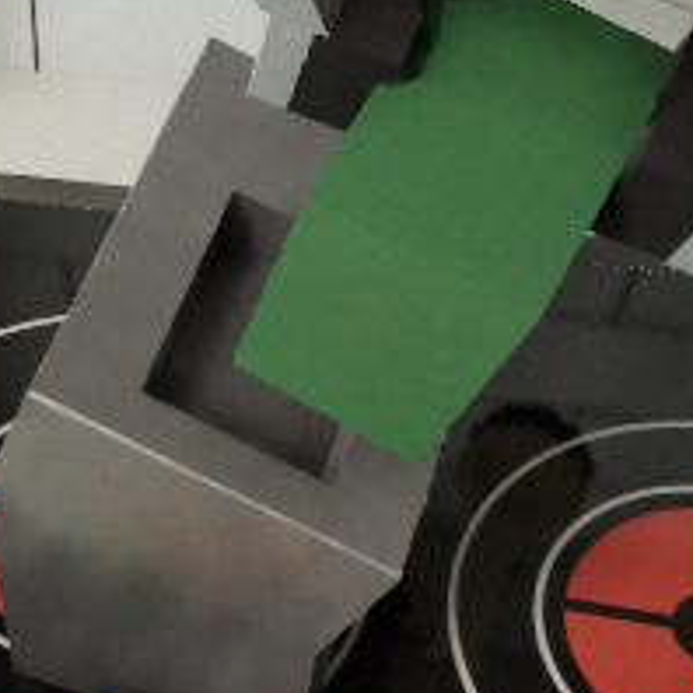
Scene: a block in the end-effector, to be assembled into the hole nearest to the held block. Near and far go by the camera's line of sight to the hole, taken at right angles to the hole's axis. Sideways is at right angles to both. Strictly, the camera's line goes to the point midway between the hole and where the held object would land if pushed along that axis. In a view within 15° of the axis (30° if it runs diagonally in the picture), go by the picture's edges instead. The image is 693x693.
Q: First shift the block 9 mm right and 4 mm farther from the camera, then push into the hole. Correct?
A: No. That move goes the wrong way. Swing the block's tail end 4° right and 11° farther from the camera, pivoting on its leading end. Twist it 7° counterclockwise, as seen from its tail end. Shift the block 9 mm left and 4 mm farther from the camera. Then push it straight in.

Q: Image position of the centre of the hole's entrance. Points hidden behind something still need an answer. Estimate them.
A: (282, 331)

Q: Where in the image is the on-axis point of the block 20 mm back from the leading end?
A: (442, 217)

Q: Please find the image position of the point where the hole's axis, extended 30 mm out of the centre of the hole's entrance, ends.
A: (376, 196)

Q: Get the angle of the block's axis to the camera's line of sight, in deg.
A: 33

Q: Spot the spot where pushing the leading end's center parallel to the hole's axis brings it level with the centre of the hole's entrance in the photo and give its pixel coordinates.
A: (323, 385)
